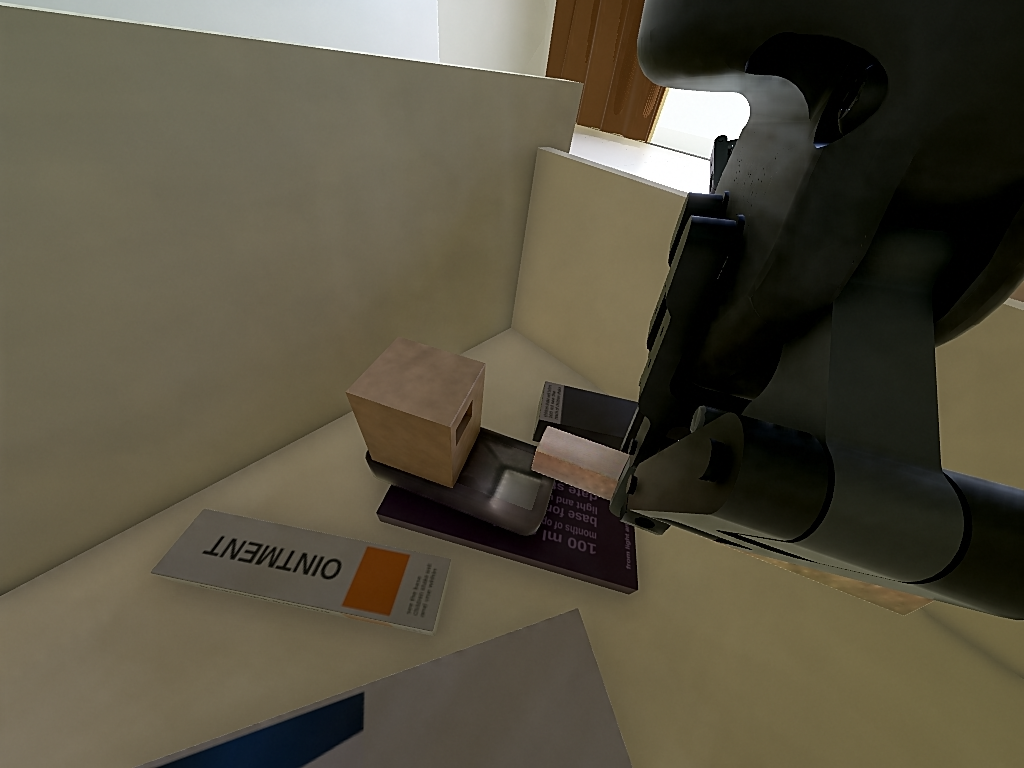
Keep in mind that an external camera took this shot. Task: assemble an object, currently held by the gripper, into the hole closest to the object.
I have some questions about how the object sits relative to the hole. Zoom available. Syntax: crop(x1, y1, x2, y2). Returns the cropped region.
crop(410, 260, 690, 540)
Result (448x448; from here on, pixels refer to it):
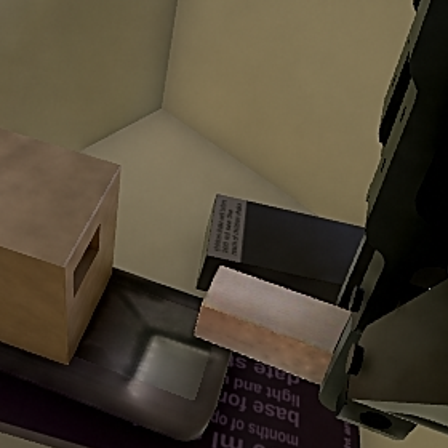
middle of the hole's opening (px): (87, 260)
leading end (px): (206, 299)
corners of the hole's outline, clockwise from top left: (100, 222), (99, 249), (73, 299), (73, 272)
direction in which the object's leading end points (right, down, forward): [-0.92, -0.31, 0.23]
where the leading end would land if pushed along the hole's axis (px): (87, 259)
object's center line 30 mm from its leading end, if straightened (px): (313, 334)
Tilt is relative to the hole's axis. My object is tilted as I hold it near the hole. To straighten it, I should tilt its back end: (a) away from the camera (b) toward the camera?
a
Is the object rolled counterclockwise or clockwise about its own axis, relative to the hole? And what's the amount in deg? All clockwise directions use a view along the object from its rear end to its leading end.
clockwise, 12°
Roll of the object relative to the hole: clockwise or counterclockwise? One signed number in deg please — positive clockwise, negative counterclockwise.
+12
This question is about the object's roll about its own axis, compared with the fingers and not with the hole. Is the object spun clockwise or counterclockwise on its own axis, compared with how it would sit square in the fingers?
clockwise
